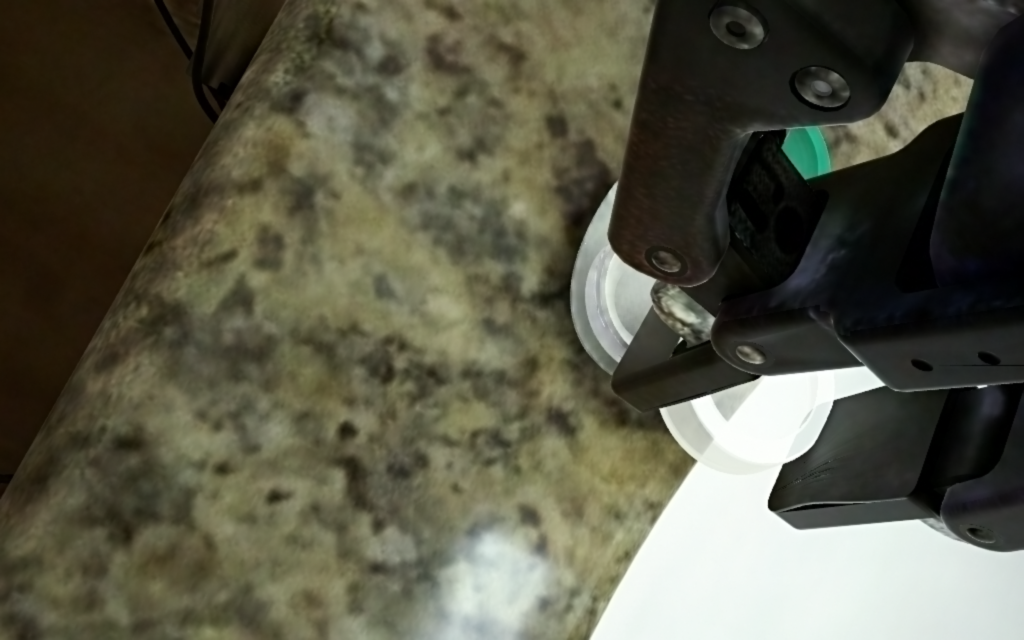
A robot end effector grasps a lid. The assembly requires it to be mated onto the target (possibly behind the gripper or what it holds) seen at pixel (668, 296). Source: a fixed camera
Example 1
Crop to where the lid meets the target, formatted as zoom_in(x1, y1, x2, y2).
zoom_in(380, 70, 950, 640)
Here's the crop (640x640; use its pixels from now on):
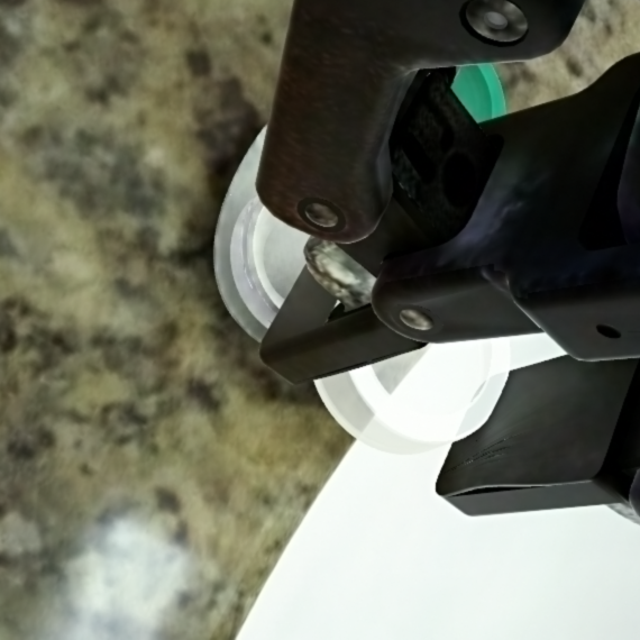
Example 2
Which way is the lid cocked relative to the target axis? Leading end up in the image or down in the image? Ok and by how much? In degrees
0°
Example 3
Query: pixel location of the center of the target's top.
(323, 253)
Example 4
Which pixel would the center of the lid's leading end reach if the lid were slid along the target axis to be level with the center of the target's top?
(371, 358)
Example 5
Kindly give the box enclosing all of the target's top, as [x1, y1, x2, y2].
[247, 171, 396, 338]
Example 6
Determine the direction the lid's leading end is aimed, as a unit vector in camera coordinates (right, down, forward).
[-0.40, 0.20, 0.90]
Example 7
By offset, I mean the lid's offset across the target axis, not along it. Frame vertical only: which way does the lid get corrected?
Toward the top
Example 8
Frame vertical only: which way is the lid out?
Toward the bottom
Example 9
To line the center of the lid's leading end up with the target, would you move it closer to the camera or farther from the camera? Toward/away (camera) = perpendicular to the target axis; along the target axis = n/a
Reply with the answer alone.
Closer
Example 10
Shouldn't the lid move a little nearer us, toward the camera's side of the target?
Yes
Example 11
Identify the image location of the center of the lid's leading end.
(396, 351)
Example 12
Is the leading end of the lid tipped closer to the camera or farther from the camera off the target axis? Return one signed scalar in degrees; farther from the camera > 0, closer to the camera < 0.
-1
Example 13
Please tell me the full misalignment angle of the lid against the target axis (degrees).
1
